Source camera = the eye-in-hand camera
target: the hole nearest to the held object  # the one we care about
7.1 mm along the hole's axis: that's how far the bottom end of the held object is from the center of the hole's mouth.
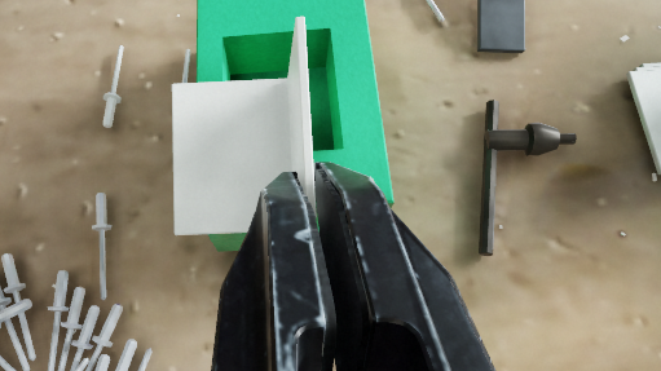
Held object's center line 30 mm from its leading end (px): (227, 123)
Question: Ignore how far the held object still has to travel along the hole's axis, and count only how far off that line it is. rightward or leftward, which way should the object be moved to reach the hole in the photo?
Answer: rightward
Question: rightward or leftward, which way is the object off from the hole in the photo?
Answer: leftward
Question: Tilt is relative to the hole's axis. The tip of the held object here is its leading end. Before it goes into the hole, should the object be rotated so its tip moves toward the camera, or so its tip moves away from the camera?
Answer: It should be rotated so its tip moves toward the camera.
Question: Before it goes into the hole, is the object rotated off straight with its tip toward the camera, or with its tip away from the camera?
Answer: It's rotated with its tip away from the camera.
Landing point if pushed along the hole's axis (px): (238, 167)
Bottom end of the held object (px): (235, 156)
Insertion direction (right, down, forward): [0.09, 0.34, 0.94]
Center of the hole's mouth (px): (279, 89)
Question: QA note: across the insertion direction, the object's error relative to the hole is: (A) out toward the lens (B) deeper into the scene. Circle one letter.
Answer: A
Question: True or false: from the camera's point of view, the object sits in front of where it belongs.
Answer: True
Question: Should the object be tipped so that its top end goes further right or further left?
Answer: left
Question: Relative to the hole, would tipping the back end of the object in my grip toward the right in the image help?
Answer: No
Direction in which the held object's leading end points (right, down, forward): [0.03, 0.13, 0.99]
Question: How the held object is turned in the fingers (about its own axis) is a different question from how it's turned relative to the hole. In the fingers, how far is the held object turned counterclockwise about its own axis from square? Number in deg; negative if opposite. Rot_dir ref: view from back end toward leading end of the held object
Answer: 1
